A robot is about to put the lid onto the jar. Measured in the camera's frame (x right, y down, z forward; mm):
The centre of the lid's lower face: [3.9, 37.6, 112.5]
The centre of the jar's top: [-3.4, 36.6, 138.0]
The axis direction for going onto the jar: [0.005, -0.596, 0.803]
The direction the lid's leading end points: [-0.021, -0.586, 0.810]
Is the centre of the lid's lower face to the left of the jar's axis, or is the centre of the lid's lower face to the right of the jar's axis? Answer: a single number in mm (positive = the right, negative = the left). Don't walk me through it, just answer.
7.4
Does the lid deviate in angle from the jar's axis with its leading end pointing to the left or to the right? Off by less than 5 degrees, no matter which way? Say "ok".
ok
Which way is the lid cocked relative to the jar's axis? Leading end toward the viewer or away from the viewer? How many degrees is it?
1 degree away
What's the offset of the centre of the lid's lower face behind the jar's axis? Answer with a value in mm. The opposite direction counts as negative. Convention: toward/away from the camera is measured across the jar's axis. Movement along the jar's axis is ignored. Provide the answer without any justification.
-14.3
